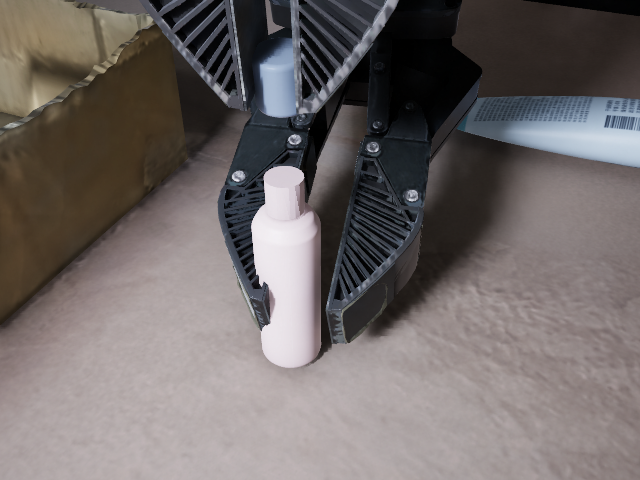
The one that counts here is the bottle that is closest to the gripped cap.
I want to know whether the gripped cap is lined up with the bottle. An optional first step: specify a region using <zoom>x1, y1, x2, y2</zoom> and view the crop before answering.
<zoom>170, 10, 380, 220</zoom>
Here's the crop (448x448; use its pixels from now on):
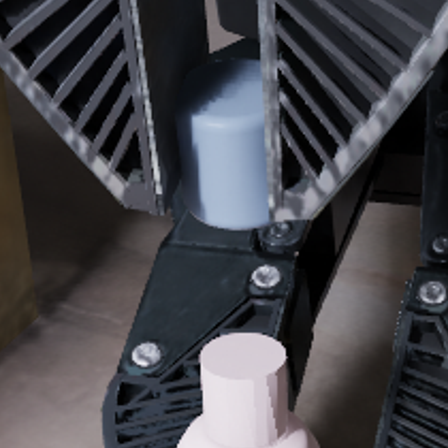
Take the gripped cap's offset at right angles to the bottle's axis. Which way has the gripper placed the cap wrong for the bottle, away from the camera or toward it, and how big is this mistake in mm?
Away from the camera, 2.4 mm.
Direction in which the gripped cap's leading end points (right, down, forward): [0.04, 0.69, 0.73]
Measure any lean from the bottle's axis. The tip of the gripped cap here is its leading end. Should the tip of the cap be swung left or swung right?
It should be swung left.
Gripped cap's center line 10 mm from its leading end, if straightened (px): [241, 120]
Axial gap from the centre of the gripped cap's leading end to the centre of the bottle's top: 21.7 mm
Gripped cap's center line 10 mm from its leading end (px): [237, 126]
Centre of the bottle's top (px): [243, 355]
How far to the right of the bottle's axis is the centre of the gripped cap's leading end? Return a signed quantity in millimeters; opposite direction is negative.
1.0
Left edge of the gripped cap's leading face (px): [183, 201]
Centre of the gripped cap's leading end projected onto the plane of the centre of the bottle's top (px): [249, 345]
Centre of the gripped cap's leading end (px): [244, 197]
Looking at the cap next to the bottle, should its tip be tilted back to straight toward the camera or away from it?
Its tip should be tilted back toward the camera.
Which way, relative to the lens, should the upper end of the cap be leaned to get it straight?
Away from the lens
